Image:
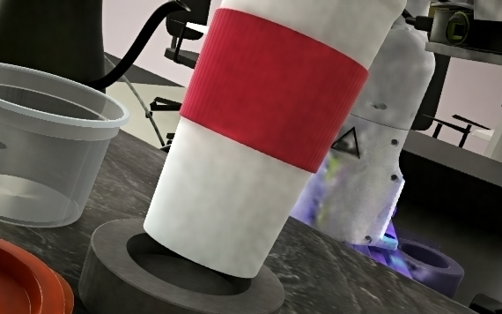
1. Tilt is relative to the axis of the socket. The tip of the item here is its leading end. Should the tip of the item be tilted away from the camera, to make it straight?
Yes
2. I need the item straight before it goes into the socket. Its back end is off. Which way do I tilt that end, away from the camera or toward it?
Toward the camera.
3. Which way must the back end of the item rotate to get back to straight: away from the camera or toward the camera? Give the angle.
Toward the camera, 10°
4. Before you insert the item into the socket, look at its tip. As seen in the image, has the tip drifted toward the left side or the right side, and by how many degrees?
The left side, 5 degrees
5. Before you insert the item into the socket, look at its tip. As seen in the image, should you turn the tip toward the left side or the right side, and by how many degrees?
The right side, 5 degrees
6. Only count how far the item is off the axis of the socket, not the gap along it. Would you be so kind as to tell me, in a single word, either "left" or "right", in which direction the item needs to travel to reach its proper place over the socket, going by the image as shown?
left
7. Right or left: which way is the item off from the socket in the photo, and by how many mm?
Right, 3 mm
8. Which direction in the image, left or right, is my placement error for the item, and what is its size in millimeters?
Right, 3 mm
